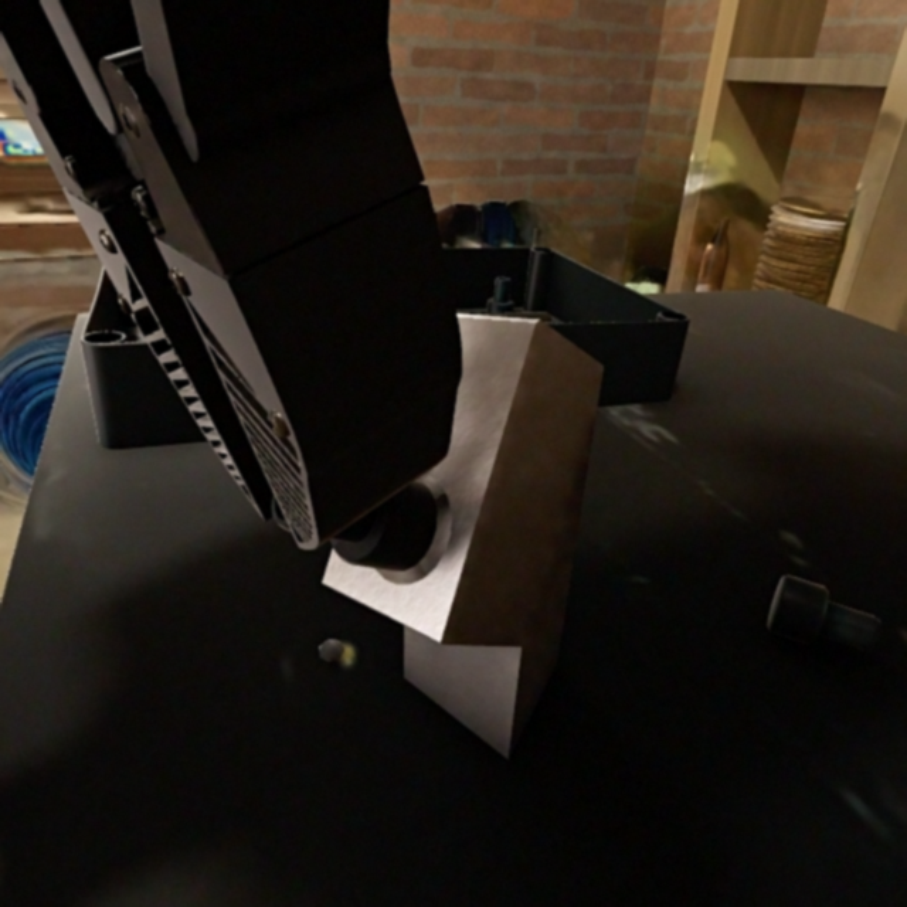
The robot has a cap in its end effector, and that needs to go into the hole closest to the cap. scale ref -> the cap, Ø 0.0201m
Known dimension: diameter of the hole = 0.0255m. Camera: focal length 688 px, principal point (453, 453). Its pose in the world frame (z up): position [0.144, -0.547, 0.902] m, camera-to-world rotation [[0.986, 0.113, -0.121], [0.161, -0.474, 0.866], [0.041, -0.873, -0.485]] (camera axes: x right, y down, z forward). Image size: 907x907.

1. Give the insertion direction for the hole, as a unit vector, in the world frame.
[0.54, 0.65, -0.54]
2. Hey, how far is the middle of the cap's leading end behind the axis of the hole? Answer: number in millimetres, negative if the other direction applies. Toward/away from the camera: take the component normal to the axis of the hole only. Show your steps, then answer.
Leading end at (406, 525), hole at (407, 527)
Gap along the axis ≈ 4.4 mm
Pushed straight in, it lands at (419, 527)
Its miss has a component of 12.2 px toward the viewer
Scale that way ≈ 3.3 px/mm
Offset = 12.2 / 3.3 = 3.7 mm
Answer: -3.7
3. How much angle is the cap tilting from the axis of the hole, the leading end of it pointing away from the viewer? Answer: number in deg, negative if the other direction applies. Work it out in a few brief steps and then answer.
If it were straight, the cap would be seen about 43° from end-on
It's seen about 47° from end-on
Its back end leans 47 - 43 = 4° away from the viewer, so its leading end points toward the viewer
Answer: -4
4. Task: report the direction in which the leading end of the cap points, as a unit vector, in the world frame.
[0.60, 0.61, -0.52]
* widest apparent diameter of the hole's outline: 115 px
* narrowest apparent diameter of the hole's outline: 83 px
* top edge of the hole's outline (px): (419, 471)
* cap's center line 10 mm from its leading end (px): (371, 517)
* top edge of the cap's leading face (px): (416, 479)
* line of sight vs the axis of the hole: 43°
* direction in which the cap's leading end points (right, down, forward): [0.67, 0.23, 0.71]
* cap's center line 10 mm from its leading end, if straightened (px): (374, 517)
